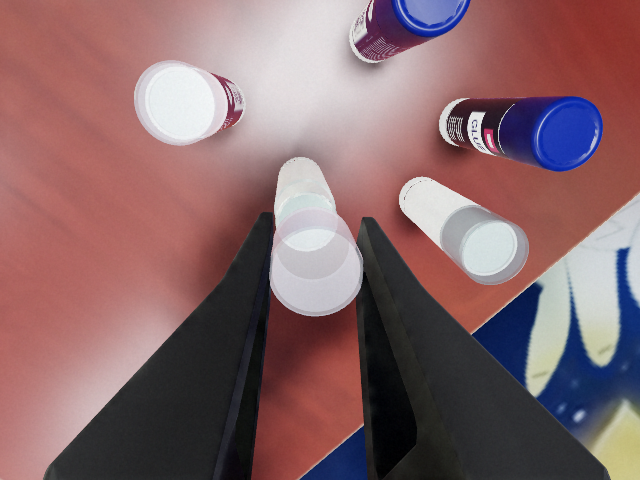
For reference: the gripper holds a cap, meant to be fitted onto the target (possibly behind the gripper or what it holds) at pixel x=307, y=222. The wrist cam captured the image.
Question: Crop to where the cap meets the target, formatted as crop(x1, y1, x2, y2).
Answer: crop(250, 150, 420, 320)
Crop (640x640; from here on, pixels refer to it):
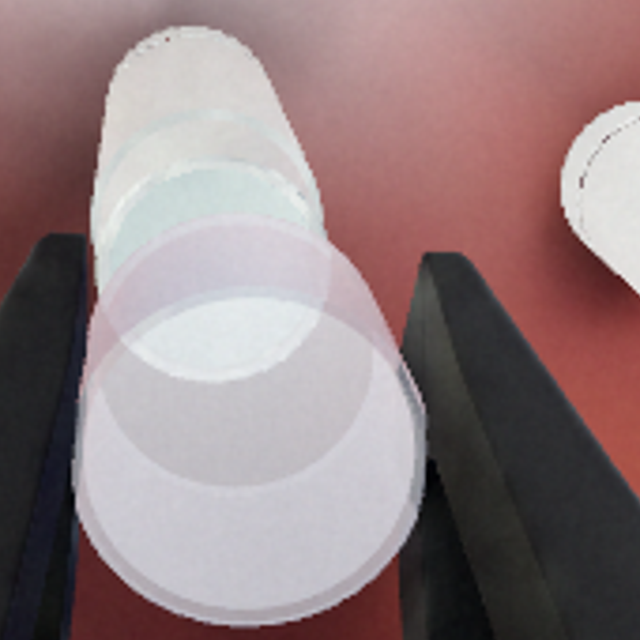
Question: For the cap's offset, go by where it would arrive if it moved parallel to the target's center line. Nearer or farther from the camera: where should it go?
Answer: nearer
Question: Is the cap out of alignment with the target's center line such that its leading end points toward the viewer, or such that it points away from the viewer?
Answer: Away
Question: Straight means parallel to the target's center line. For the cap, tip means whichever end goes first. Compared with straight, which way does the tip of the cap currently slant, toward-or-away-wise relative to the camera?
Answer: Away from the camera
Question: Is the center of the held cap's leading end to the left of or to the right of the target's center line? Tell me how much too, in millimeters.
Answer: Right, 0.7 mm
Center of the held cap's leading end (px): (236, 358)
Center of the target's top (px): (214, 272)
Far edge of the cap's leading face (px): (257, 496)
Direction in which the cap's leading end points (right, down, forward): [-0.06, -0.28, 0.96]
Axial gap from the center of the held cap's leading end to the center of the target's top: 19.6 mm
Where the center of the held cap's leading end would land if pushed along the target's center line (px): (225, 292)
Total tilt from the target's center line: 1.8°
